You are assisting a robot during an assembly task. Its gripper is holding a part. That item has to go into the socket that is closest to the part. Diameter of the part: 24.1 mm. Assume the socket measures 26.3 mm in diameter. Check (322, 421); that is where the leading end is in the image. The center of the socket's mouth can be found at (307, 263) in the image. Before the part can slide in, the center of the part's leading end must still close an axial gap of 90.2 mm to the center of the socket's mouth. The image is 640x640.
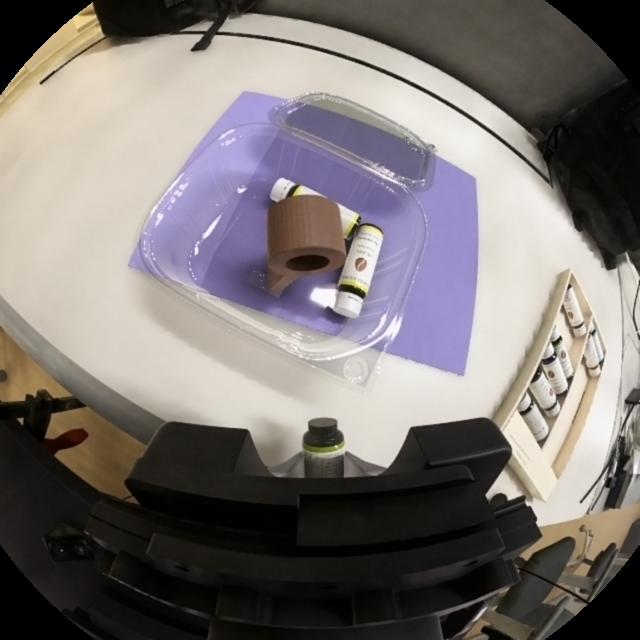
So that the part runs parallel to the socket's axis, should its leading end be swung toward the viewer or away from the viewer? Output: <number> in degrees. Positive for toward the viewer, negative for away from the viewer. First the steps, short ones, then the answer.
If it were straight, the part would be seen about 103° from end-on
It's seen about 109° from end-on
Its tail end leans 109 - 103 = 6° away from the viewer, so its leading end points toward the viewer
=> -6
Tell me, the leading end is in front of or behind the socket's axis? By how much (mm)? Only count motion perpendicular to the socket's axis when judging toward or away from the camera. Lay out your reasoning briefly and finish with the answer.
Leading end at (322, 421), socket at (307, 263)
Gap along the axis ≈ 90.2 mm
Pushed straight in, it lands at (308, 263)
Its miss has a component of 0.2 px toward the viewer
Scale that way ≈ 0.61 px/mm
Offset = 0.2 / 0.61 = 0.3 mm
=> In front, 0.3 mm
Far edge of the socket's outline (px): (308, 271)
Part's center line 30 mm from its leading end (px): (324, 468)
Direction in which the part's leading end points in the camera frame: [-0.03, -1.00, 0.05]
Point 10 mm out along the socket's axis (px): (308, 279)
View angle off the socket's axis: 69°
